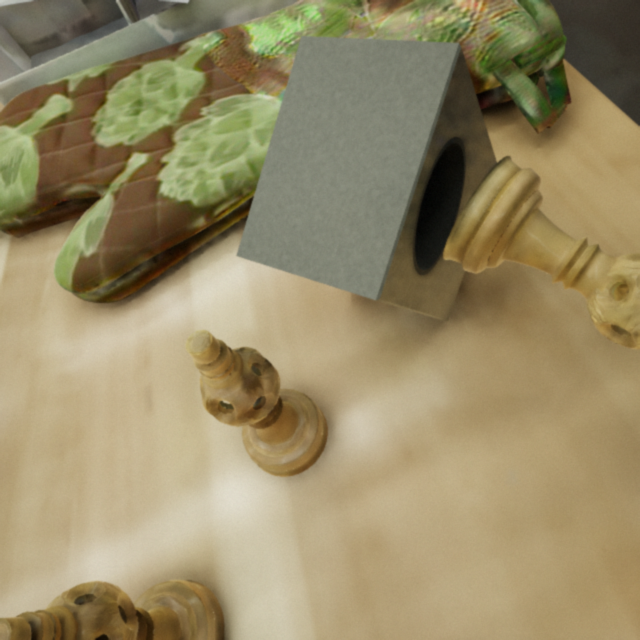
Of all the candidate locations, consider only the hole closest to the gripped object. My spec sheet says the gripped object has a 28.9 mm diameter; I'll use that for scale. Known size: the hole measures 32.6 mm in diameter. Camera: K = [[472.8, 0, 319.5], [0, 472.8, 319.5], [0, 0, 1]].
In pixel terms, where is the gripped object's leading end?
(476, 210)
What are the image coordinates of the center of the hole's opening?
(440, 209)
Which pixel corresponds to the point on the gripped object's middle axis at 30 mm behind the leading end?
(589, 272)
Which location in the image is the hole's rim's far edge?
(456, 212)
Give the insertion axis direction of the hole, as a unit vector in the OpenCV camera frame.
[-0.84, -0.30, 0.44]
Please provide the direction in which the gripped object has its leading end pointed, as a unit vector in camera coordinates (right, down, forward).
[-0.76, -0.56, 0.34]
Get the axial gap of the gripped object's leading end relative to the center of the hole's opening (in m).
0.009 m
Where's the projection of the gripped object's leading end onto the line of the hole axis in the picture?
(473, 216)
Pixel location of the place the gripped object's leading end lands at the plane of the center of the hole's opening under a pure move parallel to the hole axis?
(443, 203)
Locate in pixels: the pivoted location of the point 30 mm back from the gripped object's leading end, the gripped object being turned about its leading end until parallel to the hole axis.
(608, 237)
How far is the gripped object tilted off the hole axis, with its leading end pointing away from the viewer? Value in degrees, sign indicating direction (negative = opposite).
-0.6
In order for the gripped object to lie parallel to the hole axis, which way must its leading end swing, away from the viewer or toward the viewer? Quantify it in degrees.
away, 0.6°
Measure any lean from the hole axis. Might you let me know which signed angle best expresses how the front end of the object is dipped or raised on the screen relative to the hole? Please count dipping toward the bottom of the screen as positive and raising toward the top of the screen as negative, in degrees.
-16.6°
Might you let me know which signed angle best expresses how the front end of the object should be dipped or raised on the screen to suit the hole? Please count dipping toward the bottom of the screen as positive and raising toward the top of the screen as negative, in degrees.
+16.6°
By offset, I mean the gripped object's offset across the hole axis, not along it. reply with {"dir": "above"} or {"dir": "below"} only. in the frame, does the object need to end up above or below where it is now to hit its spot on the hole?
{"dir": "below"}
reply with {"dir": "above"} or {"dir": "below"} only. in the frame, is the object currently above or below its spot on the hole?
{"dir": "above"}
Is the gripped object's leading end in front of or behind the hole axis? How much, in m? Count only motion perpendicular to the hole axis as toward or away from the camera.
behind, 0.001 m
